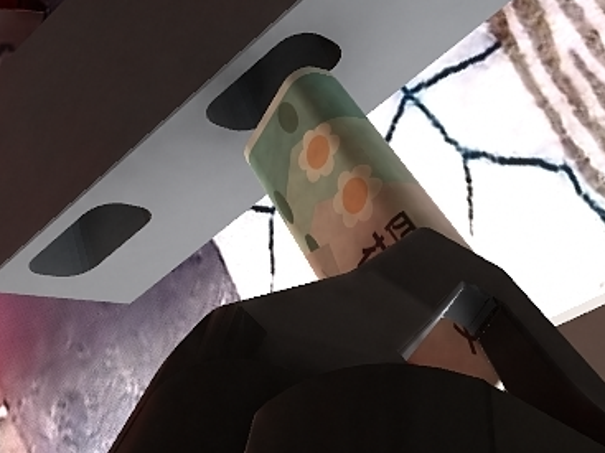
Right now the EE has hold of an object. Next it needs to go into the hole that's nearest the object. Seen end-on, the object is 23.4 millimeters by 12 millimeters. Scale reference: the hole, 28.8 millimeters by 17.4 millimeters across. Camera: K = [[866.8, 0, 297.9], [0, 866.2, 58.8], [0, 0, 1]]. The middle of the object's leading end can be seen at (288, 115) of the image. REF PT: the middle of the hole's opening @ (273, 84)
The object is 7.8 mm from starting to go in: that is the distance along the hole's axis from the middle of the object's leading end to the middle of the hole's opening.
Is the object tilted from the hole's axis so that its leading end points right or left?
Left
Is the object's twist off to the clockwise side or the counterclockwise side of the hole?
counterclockwise
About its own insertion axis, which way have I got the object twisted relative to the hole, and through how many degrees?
Counterclockwise, through 12 degrees.
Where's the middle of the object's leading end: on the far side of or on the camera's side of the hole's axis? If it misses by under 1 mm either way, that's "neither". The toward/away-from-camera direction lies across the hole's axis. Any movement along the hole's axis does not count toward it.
neither
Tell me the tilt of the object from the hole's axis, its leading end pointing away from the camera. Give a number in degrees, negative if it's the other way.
12
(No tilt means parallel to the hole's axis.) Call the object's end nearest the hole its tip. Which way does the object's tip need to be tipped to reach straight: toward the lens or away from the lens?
Toward the lens, by 12°.
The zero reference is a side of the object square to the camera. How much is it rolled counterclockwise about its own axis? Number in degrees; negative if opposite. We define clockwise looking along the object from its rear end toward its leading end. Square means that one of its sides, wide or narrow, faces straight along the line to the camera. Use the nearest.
33
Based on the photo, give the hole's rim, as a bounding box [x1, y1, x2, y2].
[206, 32, 341, 131]
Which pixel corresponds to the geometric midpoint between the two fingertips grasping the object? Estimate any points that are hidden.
(411, 319)
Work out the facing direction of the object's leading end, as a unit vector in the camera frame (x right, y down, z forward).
[-0.43, -0.56, 0.71]
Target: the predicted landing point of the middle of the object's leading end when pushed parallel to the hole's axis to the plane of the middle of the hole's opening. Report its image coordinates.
(274, 84)
